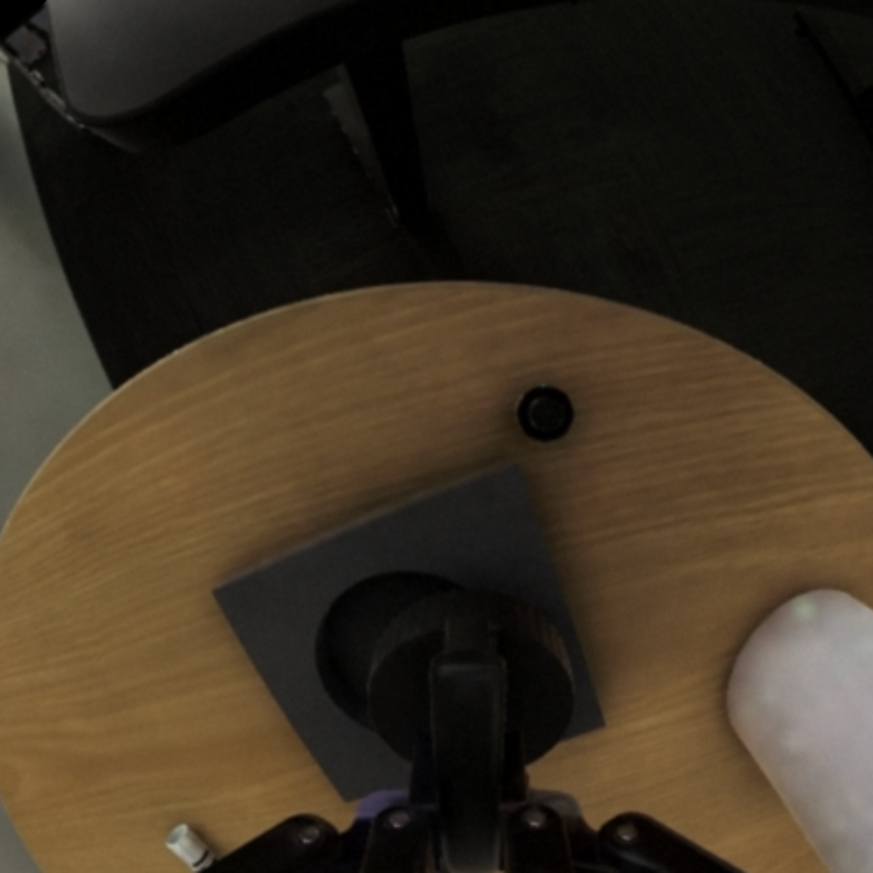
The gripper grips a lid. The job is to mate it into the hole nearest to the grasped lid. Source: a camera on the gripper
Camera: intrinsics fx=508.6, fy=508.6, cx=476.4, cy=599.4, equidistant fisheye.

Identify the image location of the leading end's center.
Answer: (470, 672)
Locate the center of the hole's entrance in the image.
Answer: (409, 663)
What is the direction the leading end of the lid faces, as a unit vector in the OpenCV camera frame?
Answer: [-0.01, -0.50, 0.86]
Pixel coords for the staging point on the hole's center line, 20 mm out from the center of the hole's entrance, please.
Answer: (403, 692)
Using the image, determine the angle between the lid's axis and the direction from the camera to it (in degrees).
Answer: 38.3°
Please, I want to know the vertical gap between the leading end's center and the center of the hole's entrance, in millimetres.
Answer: 7.7 mm
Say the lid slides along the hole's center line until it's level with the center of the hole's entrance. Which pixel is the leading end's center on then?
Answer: (470, 661)
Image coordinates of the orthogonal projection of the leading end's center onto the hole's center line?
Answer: (407, 674)
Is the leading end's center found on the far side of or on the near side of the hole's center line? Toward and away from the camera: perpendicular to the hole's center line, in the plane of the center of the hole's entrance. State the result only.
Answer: near side
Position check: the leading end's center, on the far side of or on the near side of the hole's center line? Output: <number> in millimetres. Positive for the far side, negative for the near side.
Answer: -3.5
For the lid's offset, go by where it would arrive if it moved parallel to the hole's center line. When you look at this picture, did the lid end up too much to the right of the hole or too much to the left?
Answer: right
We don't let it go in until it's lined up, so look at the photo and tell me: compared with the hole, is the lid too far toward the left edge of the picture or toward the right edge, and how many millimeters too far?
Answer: Toward the right edge, 22.4 mm
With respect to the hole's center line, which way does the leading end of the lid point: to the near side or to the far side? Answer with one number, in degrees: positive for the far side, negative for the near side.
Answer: -7.7
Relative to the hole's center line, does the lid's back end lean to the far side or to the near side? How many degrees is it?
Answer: far side, 7.7°
